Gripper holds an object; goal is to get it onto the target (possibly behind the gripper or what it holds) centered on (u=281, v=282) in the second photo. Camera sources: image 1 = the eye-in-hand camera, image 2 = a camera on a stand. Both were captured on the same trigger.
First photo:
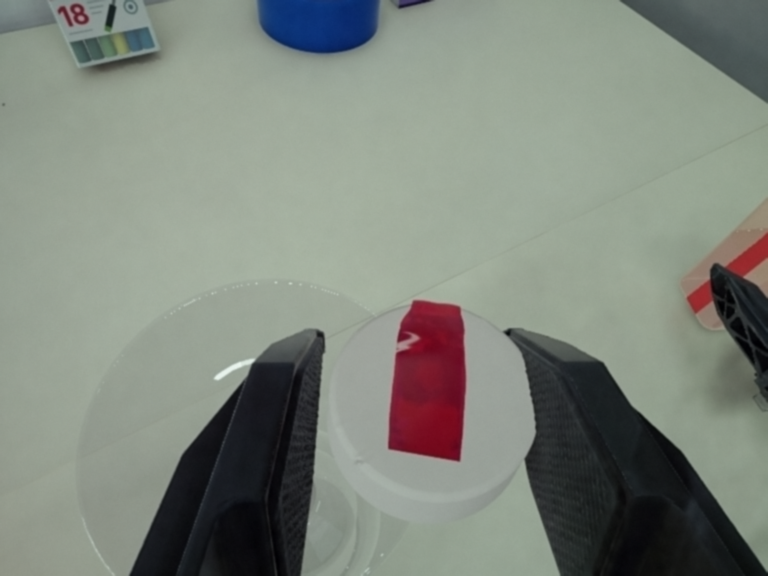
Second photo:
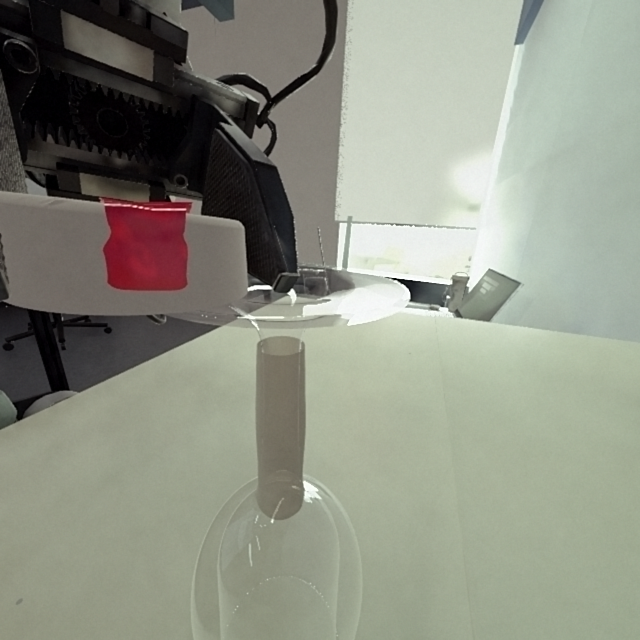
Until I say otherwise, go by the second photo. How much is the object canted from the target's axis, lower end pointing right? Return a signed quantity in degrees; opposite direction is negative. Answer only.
-4.0

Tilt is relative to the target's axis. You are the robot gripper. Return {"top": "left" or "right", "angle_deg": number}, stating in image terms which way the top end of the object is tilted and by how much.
{"top": "right", "angle_deg": 4.0}

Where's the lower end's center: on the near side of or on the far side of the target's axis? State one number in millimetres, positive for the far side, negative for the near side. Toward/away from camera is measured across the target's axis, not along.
-12.6

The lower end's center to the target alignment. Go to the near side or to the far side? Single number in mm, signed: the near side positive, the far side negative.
-12.6

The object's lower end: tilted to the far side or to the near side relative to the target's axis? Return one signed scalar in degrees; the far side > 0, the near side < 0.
-0.1

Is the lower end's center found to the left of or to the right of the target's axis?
Left
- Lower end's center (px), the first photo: x=426, y=416
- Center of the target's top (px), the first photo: x=263, y=421
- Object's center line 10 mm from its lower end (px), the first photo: x=431, y=398
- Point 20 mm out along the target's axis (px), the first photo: x=250, y=384
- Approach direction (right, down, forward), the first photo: [-0.09, 0.54, 0.84]
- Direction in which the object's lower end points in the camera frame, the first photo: [-0.03, 0.56, 0.83]
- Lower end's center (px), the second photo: x=145, y=286
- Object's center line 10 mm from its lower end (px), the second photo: x=141, y=235
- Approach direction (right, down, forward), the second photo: [-0.05, 0.95, 0.32]
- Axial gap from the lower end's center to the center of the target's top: 2.4 mm
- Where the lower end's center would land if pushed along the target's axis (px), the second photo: x=147, y=297
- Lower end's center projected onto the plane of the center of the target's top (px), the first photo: x=424, y=420
